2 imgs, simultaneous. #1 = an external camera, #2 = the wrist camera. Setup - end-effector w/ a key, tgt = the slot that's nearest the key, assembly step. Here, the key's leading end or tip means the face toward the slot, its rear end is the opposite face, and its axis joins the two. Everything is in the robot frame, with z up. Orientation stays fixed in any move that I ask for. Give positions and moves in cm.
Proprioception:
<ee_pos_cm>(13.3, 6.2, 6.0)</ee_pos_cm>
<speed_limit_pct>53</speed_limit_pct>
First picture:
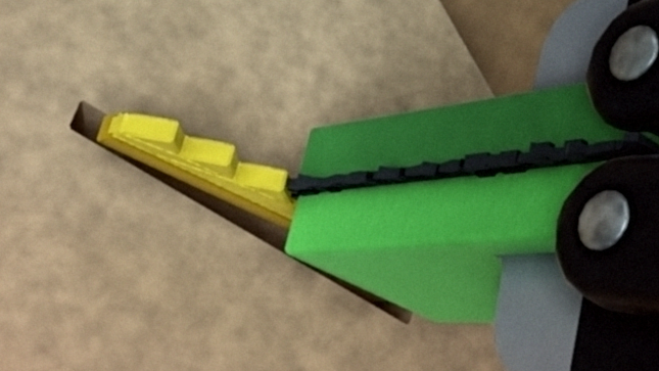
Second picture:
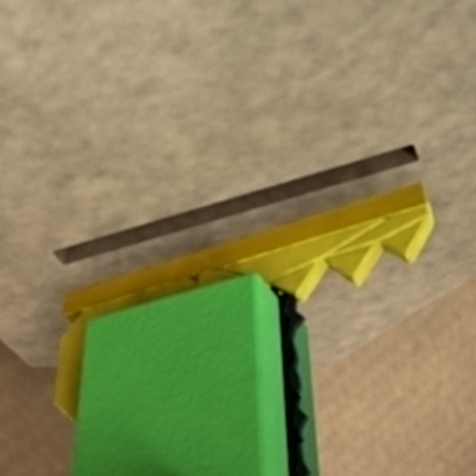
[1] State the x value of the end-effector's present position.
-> 13.3
